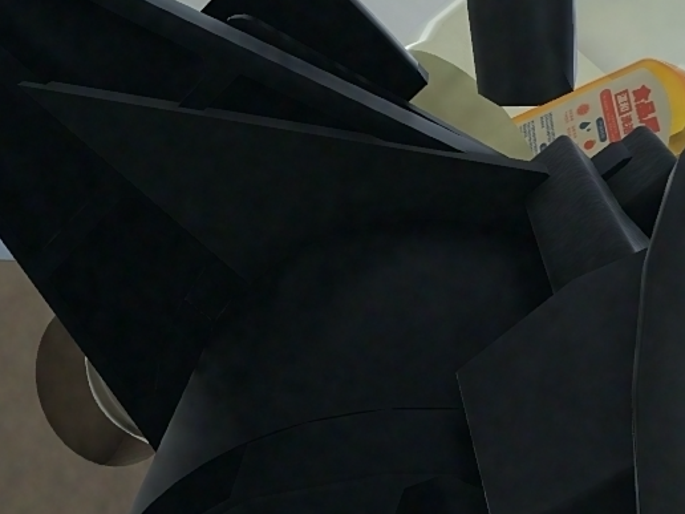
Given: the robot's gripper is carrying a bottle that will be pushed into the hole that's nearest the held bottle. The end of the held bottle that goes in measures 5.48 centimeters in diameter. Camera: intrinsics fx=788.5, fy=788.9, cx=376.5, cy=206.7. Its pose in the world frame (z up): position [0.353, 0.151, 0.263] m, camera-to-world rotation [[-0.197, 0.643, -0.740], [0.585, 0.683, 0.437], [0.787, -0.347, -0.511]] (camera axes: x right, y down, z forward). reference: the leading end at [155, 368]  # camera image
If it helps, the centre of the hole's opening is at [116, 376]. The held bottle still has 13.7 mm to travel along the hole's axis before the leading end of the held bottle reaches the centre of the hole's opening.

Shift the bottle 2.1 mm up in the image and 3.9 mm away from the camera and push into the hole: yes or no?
No. That move goes the wrong way. Swing the bottle's tail end 6.9° down in the image and 9.9° away from the camera, pivoting on its leading end. Move the bottle 2.1 mm up in the image and 3.9 mm toward the camera. Then push it straight in.

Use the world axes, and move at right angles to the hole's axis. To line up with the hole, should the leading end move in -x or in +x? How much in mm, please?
+x, 1.9 mm

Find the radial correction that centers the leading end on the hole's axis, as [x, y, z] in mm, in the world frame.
[1.9, -4.0, 0.0]

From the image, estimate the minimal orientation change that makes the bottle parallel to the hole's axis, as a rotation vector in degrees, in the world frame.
[-11, -4, 0]

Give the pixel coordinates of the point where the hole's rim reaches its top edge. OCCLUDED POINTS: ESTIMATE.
[88, 294]

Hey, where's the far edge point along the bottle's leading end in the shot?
[211, 345]

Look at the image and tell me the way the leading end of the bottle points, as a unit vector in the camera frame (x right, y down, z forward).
[-0.64, 0.43, 0.63]

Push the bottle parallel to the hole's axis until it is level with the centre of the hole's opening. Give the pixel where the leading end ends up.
[128, 378]
